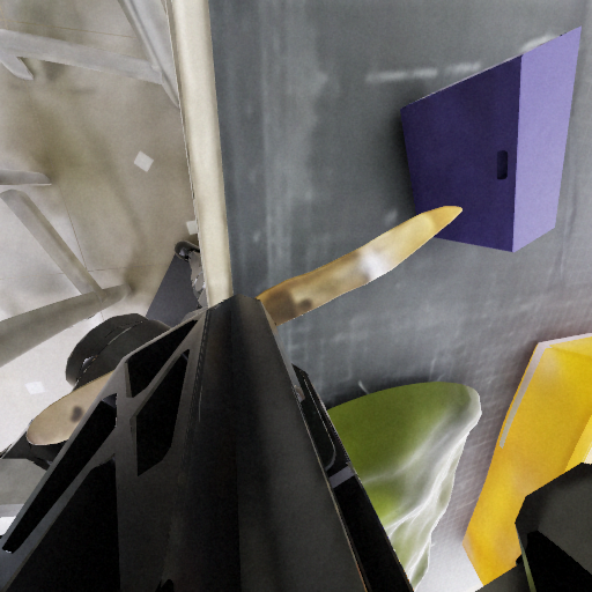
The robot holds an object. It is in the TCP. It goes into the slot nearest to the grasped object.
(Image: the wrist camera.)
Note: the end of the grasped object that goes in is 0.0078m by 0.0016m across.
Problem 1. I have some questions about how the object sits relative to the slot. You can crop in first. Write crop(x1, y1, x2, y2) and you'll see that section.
crop(352, 60, 592, 300)
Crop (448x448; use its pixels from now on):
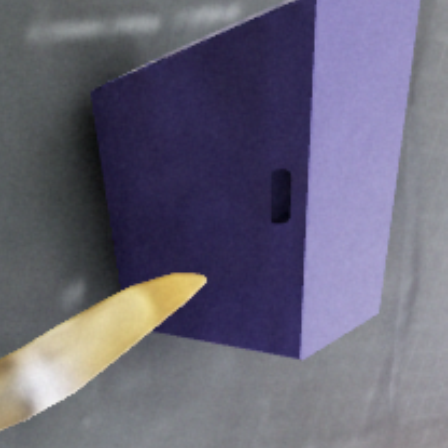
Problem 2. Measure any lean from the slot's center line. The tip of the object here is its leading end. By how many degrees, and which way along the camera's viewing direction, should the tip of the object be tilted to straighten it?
10° away from the camera
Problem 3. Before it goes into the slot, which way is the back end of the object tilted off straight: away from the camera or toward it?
The back end is tilted 10° away from the camera.
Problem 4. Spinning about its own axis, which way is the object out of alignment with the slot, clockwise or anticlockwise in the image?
It's out anticlockwise.
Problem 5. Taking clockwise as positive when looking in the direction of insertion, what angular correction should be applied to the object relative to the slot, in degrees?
21°
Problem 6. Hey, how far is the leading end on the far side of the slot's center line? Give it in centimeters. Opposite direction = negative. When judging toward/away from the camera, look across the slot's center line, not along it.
-0.63
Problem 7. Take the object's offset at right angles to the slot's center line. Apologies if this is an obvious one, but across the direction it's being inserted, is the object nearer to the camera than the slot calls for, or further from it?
nearer
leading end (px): [207, 275]
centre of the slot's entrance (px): [280, 197]
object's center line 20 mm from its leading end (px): [99, 332]
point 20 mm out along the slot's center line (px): [198, 243]
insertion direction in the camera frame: [0.86, -0.49, 0.12]
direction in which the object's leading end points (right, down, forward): [0.88, -0.46, -0.06]
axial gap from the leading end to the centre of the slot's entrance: 2.78 cm
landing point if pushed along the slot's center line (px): [330, 205]
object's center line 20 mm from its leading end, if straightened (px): [112, 330]
